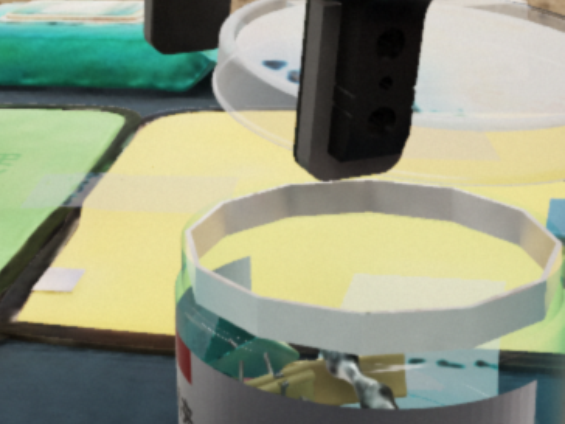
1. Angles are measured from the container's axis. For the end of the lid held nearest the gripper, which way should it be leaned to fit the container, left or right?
left
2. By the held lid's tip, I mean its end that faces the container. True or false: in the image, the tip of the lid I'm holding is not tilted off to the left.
False
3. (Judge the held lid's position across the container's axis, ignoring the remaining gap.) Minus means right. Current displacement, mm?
-12.7 mm
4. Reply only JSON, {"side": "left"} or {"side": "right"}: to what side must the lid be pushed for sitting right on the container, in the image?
{"side": "left"}
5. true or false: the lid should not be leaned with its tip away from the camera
true
